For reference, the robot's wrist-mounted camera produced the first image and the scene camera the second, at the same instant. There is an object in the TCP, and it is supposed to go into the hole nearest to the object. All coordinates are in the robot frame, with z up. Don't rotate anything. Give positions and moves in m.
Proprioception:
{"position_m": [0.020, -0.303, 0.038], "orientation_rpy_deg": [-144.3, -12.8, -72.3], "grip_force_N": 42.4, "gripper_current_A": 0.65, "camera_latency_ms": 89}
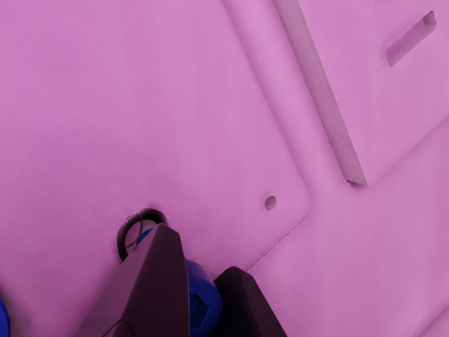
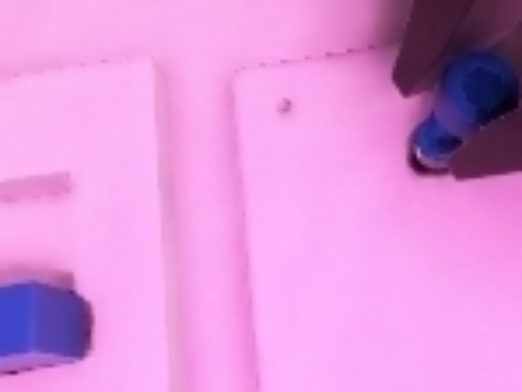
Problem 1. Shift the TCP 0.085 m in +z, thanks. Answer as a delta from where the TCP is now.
[0.000, 0.000, 0.085]
